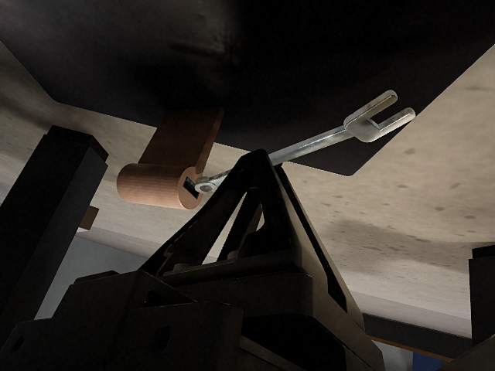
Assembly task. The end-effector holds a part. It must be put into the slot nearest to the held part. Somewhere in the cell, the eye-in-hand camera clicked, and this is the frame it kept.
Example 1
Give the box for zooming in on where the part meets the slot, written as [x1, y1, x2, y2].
[150, 130, 250, 230]
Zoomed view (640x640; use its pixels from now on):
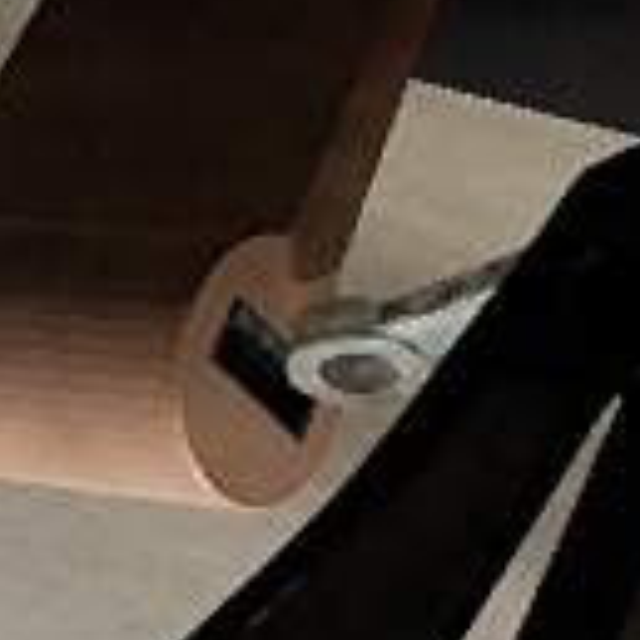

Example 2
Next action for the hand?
Swing the part's back end 20° toward the bottom of the picture and 6° away from the viewer, pivoting on its leading end. Turn it 4° clockwise, as seen from its back end. Then slide it straight in.
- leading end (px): (307, 374)
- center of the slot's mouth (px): (270, 371)
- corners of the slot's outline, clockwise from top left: (241, 304), (318, 381), (297, 434), (217, 360)
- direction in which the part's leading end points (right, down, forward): [-0.83, 0.29, 0.48]
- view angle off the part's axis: 52°
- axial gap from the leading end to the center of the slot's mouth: 4.0 mm
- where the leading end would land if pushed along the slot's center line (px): (270, 370)
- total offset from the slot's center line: 0.0 mm
